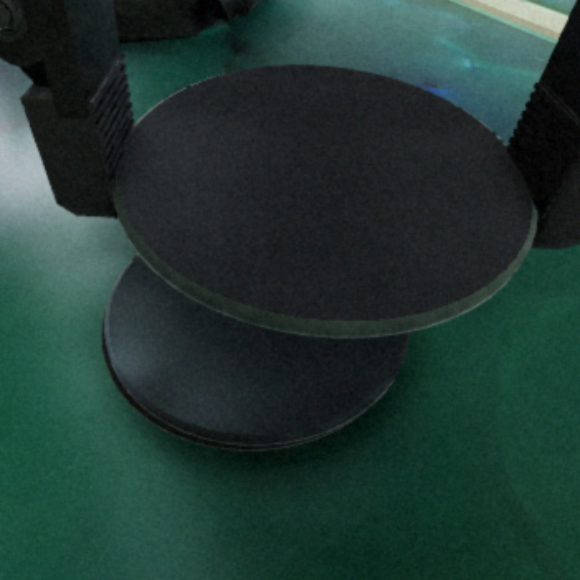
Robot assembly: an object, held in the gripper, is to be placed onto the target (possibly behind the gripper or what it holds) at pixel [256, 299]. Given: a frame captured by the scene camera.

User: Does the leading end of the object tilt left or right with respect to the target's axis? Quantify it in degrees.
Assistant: Left, 1 degree
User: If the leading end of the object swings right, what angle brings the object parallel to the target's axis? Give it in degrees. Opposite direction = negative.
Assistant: 1
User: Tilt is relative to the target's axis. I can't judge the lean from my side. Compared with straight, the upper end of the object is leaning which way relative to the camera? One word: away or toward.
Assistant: toward
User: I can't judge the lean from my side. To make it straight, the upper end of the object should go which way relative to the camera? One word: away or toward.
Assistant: away
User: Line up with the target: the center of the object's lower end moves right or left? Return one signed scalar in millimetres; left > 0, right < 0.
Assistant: 9.7
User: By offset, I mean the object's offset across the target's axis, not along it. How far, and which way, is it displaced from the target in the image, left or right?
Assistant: 9.7 mm right
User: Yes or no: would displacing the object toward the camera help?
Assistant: No
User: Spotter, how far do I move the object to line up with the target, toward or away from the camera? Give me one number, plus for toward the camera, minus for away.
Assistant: -2.0 mm
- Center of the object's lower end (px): [319, 172]
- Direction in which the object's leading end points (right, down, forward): [-0.02, 0.62, 0.78]
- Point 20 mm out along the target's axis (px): [258, 223]
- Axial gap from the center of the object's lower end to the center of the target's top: 32.0 mm
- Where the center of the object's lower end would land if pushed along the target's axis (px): [302, 309]
